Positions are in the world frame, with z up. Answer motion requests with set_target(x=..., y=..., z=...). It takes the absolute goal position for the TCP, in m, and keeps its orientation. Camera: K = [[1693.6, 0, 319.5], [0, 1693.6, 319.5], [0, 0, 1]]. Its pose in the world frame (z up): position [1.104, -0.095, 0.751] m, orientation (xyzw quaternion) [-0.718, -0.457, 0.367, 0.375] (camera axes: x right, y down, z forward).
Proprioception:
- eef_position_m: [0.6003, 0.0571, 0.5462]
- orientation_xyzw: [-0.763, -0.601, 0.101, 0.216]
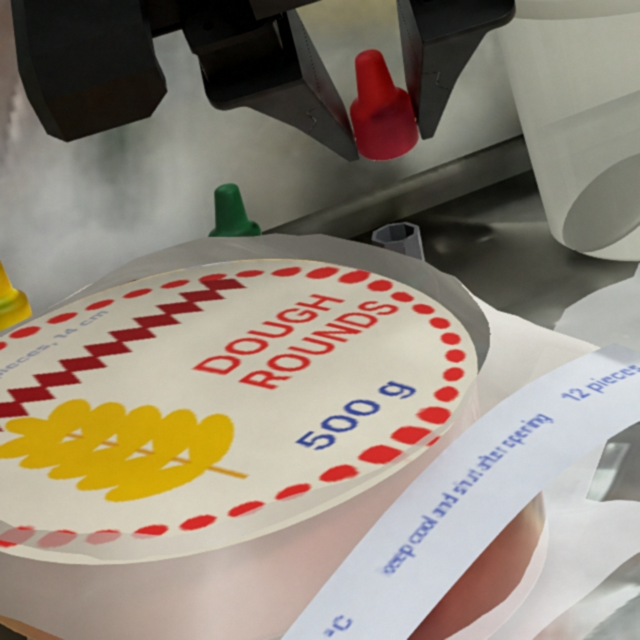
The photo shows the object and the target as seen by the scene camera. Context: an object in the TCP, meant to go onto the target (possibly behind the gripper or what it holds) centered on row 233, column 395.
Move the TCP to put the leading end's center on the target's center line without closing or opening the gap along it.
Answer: set_target(x=0.5926, y=0.0559, z=0.5462)
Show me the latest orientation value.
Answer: [-0.763, -0.601, 0.101, 0.216]
